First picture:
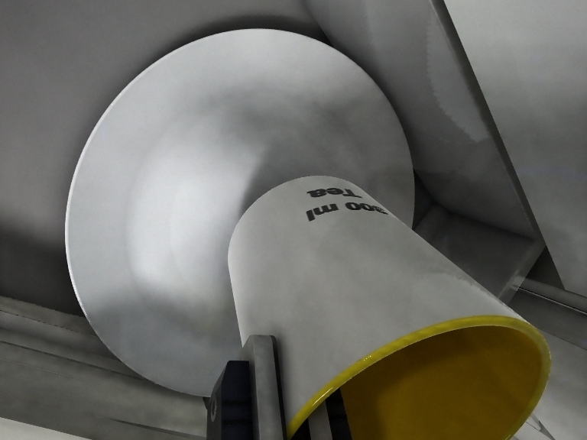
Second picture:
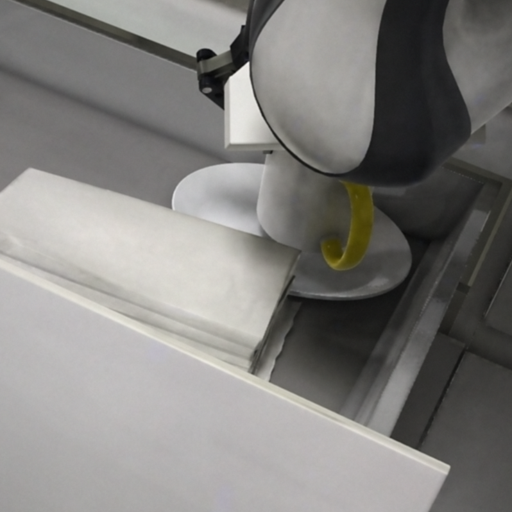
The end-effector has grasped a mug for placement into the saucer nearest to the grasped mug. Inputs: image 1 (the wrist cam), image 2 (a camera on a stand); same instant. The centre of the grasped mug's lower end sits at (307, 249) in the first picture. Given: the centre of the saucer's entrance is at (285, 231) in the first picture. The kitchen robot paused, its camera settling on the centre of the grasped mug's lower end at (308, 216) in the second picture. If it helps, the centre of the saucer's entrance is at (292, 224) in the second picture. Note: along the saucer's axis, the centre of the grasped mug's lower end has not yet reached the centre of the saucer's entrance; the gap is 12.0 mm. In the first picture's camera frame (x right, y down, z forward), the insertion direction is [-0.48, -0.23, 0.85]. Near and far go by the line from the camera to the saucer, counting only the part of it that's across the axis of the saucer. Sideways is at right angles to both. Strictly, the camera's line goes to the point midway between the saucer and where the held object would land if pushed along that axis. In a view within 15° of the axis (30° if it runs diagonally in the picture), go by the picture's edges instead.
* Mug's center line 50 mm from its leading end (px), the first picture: (348, 318)
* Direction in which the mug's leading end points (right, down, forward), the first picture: [-0.27, -0.45, 0.85]
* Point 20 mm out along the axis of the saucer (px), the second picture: (300, 202)
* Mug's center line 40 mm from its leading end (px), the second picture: (318, 178)
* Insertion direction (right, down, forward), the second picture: [-0.21, 0.80, 0.56]
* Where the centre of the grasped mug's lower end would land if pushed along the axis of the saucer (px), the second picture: (304, 229)
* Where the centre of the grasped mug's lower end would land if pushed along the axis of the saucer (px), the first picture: (296, 242)

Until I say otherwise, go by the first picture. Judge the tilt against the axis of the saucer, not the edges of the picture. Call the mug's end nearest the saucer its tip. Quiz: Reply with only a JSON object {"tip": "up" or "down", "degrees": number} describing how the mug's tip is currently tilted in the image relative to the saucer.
{"tip": "up", "degrees": 17}

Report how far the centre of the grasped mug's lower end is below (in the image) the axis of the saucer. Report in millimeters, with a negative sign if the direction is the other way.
+2.1

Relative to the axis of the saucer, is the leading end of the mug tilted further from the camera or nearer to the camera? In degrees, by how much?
Further, 3 deg

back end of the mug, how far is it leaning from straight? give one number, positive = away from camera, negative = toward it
-3°

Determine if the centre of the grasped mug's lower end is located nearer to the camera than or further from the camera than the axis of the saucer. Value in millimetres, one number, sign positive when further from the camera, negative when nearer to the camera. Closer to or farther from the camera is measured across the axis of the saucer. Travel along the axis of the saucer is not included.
+9.3

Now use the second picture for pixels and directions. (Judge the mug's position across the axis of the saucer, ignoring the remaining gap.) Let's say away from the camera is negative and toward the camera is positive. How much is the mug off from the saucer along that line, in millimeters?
+2.1 mm

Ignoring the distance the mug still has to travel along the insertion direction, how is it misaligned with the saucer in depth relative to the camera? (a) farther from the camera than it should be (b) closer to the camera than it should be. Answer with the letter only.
b
